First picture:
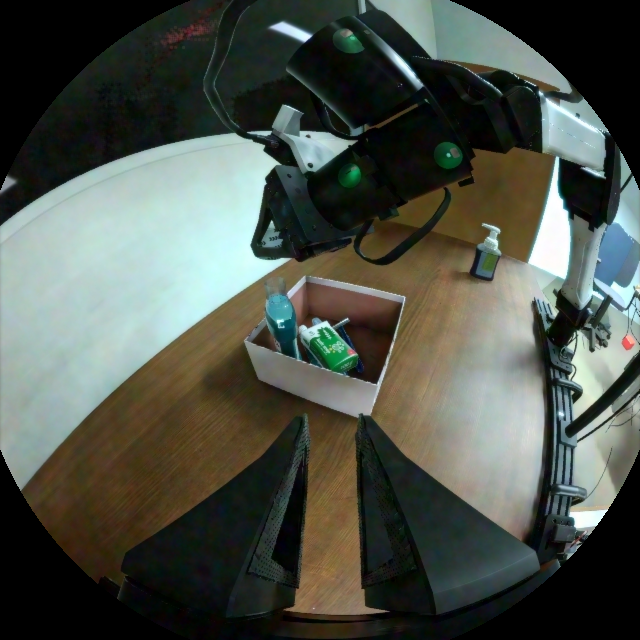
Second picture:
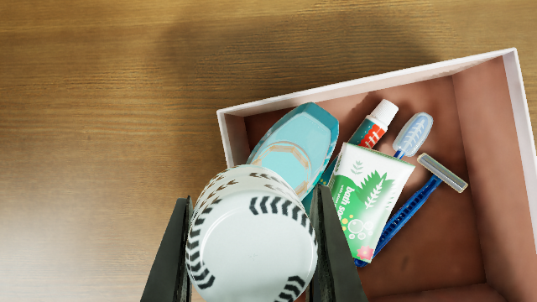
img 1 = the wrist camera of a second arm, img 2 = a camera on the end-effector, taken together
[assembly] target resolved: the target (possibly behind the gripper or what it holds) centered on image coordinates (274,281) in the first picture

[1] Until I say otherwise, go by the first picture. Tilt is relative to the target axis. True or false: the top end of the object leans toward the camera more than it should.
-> False

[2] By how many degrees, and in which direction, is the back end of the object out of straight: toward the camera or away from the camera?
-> 5°, away from the camera

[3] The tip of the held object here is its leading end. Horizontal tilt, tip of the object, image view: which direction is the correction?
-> Right

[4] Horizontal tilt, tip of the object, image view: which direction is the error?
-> Left

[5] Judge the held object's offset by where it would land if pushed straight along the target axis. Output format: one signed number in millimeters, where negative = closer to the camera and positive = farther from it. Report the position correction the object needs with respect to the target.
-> 9.4

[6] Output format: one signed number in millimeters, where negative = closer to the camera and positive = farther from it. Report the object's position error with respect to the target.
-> -9.4

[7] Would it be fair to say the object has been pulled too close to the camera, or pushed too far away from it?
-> pulled

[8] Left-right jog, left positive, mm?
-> -1.4 mm
